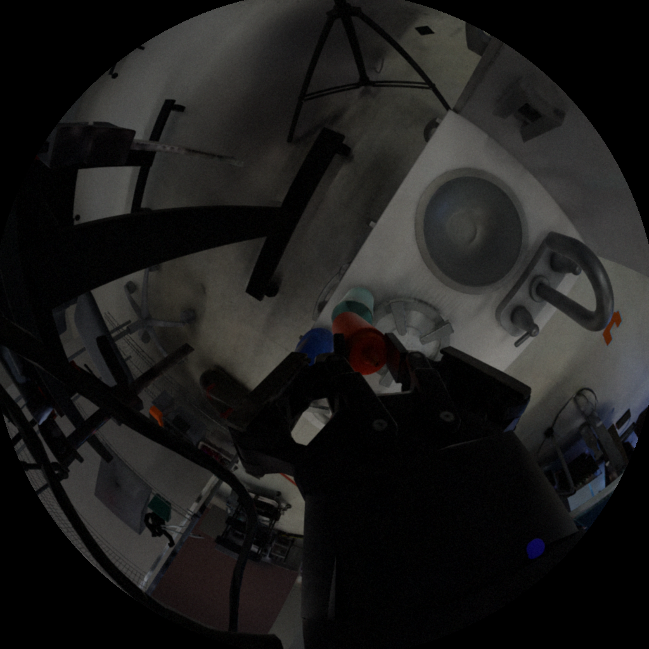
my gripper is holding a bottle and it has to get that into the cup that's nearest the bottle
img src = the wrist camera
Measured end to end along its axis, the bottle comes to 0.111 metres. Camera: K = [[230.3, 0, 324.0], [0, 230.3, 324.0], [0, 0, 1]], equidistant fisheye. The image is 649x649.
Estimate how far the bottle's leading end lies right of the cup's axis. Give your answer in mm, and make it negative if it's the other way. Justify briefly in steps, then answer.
Leading end at [348, 327], cup at [352, 319]
Gap along the axis ≈ 16.3 mm
Pushed straight in, it lands at [350, 321]
Its miss has a component of 1.0 px left
Scale that way ≈ 0.9 px/mm
Offset = 1.0 / 0.9 = 1.1 mm
Answer: -1.1
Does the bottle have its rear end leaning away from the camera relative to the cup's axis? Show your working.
Leading end at [348, 327]
50 mm back along its center line: [357, 339]
If it were straight, that would be at [337, 352]
The difference has a component of 16.4 px toward the camera
At about 0.99 px/mm, that's 16.4 / 0.99 = 16.6 mm
Its rear end leans asin(16.6 / 50) = 19° that way, so its leading end points away from the camera
Answer: No
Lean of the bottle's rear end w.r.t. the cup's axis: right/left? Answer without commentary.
Right
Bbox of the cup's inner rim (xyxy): [332, 301, 372, 337]
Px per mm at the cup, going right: 0.9
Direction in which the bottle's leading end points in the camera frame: [-0.06, -0.19, 0.98]
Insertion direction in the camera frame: [0.26, -0.42, 0.87]
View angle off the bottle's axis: 15 deg
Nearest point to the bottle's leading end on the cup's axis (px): [349, 326]
